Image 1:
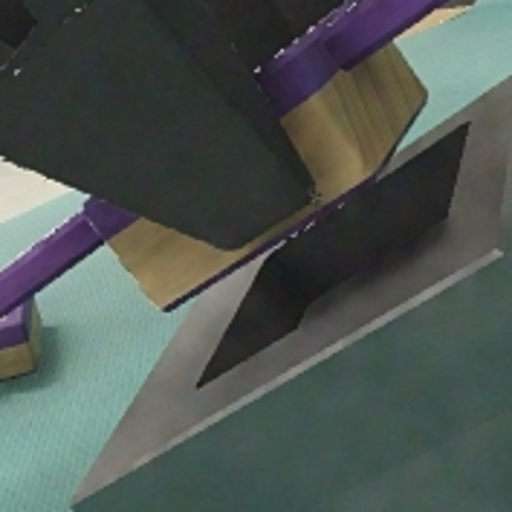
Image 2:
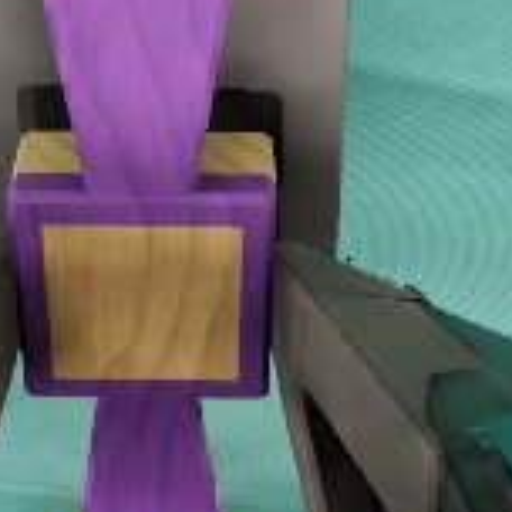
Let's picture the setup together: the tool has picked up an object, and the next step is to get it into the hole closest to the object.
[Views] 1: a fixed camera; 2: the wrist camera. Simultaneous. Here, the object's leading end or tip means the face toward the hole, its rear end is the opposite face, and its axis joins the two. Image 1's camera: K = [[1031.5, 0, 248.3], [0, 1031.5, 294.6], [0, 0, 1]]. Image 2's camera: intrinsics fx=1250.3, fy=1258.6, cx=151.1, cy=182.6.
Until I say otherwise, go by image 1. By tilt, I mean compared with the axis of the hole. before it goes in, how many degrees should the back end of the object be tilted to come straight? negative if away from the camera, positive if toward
+4°

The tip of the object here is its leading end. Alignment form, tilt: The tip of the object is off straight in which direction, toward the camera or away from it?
The tip is off straight by 4° toward the camera.

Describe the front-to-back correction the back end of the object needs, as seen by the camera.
Leaning toward the camera

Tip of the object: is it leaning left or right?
Left.

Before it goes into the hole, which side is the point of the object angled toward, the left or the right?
It's angled toward the left.

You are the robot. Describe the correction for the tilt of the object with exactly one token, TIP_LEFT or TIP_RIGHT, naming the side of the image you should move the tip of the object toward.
TIP_RIGHT
